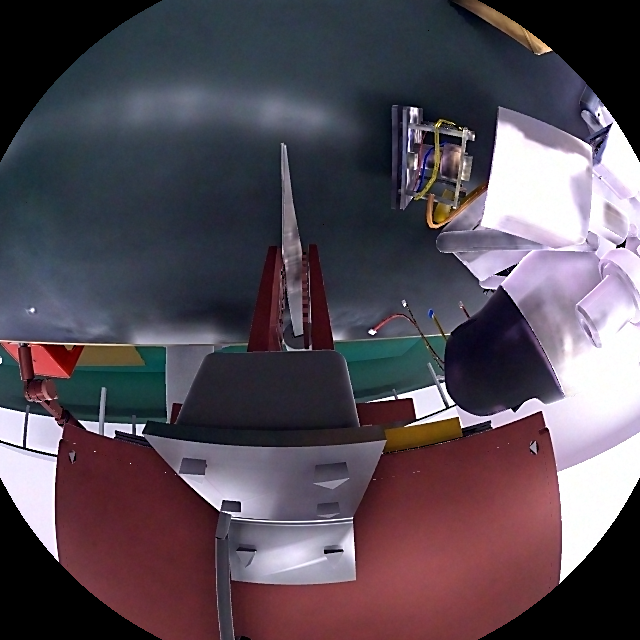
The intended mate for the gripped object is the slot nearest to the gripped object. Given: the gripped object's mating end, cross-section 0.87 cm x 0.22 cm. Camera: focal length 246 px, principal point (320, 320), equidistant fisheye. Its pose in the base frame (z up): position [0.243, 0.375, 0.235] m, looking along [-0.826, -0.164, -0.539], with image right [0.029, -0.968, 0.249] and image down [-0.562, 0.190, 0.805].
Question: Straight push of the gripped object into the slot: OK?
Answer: No. Tilt the gripped object's tail end 4° to the left and 3° away from the viewer, pivoting on its leading end. Turn it 11° clockwise, as seen from its tail end. Then guide it straight in.
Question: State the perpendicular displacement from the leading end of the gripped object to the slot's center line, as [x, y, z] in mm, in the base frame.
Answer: [0.0, 0.5, -0.2]
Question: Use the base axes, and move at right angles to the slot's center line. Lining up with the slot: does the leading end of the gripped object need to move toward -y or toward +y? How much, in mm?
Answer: +y, 1 mm
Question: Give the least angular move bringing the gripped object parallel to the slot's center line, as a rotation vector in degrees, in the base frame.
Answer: [0, 3, 4]
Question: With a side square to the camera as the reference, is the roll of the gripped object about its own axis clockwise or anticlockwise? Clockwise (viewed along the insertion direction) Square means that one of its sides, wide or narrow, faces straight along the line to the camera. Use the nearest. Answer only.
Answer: anticlockwise
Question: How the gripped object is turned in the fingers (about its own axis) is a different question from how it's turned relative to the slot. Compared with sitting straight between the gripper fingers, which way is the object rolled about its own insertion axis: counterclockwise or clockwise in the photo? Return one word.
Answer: counterclockwise
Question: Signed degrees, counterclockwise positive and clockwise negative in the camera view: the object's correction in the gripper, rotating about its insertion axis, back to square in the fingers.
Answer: -19°
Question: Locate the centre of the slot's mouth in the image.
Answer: (299, 334)
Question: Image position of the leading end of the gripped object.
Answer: (300, 333)
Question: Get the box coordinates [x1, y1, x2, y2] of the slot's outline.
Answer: [292, 330, 307, 338]
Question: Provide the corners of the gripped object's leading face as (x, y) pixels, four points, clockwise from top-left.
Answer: (294, 334), (305, 330), (306, 332), (295, 336)
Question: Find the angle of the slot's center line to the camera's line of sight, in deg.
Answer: 31°
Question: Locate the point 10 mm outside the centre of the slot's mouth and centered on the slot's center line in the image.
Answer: (297, 326)
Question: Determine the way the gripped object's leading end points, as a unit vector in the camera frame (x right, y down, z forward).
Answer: [-0.03, 0.51, 0.86]
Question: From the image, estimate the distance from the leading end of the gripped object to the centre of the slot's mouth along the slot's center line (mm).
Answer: 2 mm
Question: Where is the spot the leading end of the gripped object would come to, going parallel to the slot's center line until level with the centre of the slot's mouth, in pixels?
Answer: (300, 334)
